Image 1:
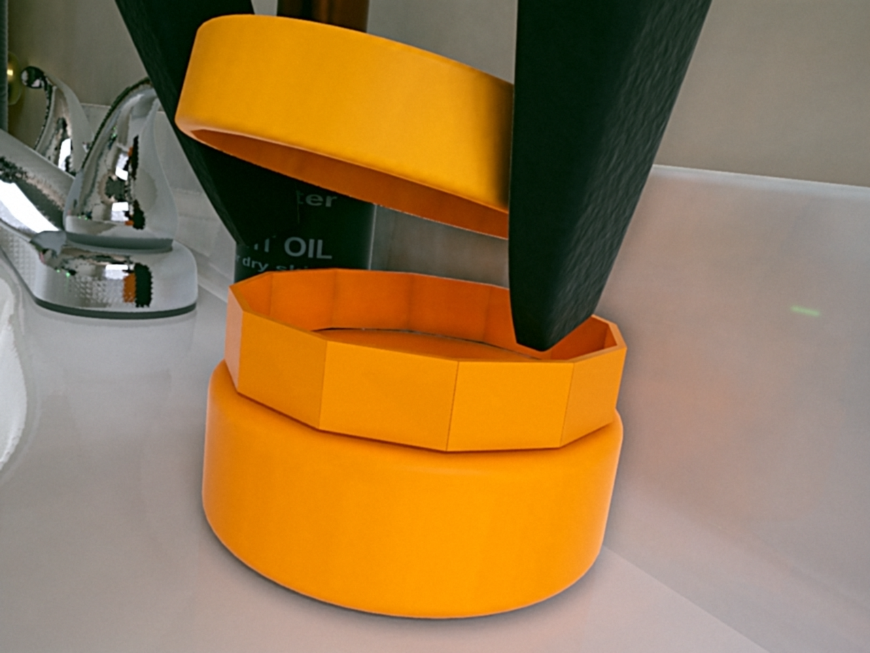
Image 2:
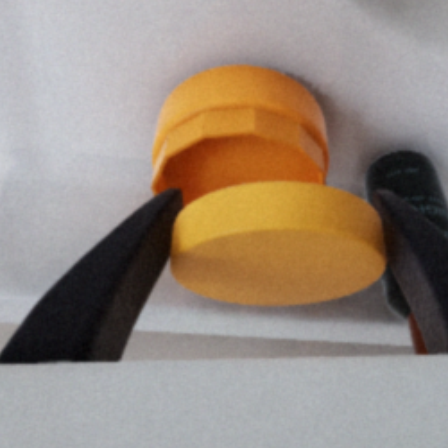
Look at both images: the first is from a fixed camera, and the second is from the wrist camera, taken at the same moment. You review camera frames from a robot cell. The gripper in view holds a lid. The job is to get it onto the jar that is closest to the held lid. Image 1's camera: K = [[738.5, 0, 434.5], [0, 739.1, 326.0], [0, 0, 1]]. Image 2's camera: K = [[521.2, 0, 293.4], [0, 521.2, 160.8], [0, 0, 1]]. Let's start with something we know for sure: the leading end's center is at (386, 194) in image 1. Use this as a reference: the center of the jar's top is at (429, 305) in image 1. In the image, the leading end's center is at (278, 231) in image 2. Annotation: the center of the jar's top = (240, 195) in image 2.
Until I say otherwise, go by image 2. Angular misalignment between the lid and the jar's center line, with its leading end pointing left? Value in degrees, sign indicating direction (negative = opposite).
0

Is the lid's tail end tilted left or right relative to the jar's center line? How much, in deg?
0 deg

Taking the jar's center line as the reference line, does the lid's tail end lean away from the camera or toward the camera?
away

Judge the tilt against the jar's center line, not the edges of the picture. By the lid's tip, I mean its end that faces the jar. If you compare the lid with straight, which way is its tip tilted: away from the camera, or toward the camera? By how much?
Toward the camera, 12 degrees
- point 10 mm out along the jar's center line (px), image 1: (437, 247)
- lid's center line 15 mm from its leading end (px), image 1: (409, 111)
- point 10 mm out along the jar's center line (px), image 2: (240, 216)
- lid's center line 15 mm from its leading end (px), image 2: (278, 270)
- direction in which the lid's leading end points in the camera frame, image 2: [-0.03, -0.84, 0.54]
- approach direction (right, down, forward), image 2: [-0.05, -0.71, 0.70]
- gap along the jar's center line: 17.1 mm
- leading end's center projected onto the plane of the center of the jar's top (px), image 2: (277, 195)
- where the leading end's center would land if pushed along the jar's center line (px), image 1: (375, 288)
